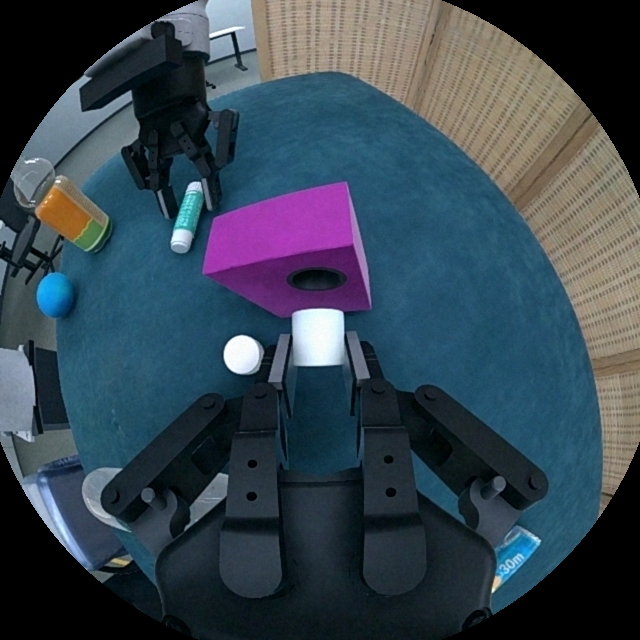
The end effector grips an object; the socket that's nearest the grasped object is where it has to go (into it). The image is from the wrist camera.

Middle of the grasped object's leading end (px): (317, 314)
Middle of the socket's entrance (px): (316, 280)
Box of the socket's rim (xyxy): [291, 269, 341, 289]
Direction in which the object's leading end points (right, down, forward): [-0.03, -0.99, 0.17]
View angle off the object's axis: 79 degrees
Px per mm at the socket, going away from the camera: 0.8
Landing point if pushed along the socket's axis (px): (317, 279)
